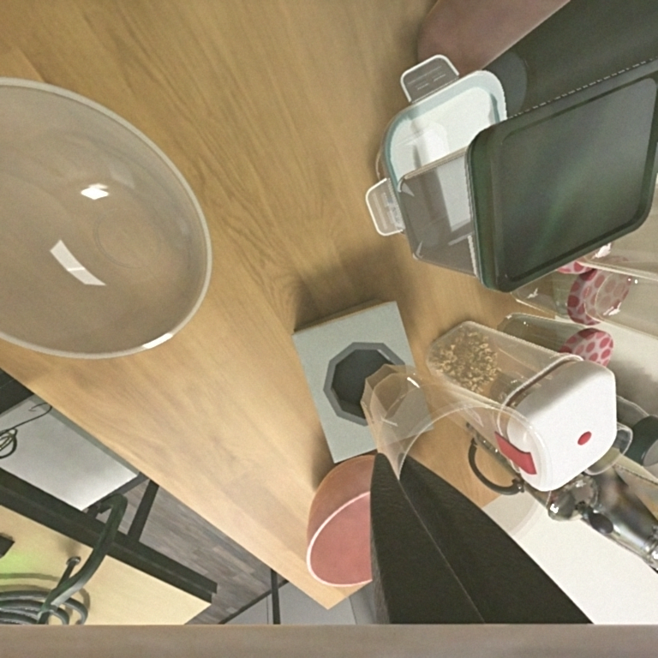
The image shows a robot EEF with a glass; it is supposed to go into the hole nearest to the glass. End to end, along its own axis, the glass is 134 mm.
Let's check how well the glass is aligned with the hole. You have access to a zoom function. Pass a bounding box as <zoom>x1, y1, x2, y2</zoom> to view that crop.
<zoom>260, 300, 500, 540</zoom>
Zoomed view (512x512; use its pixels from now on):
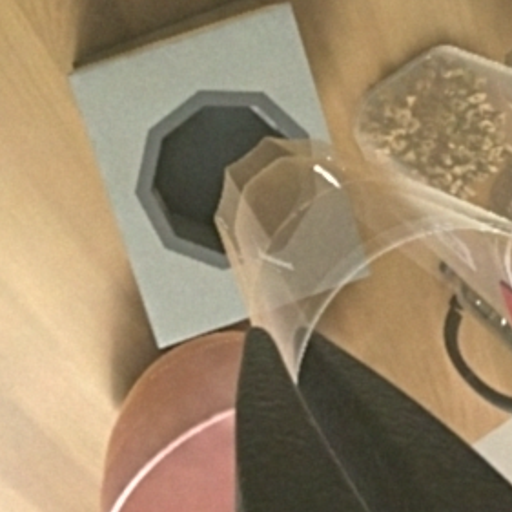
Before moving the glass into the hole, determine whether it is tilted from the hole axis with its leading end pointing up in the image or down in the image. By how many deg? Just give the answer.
up, 1°
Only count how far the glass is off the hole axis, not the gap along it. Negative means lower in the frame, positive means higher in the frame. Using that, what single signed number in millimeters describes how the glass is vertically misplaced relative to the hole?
-10.7 mm
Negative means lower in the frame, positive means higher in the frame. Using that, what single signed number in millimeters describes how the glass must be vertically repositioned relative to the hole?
+10.7 mm
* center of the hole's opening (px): [227, 178]
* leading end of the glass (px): [285, 204]
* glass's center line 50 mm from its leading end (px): [325, 246]
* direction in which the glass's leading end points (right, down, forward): [-0.06, -0.07, 1.00]
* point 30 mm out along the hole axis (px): [241, 197]
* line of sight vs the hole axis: 19°
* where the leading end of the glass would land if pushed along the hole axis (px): [280, 199]
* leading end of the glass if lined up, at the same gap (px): [230, 183]
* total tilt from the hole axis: 1°
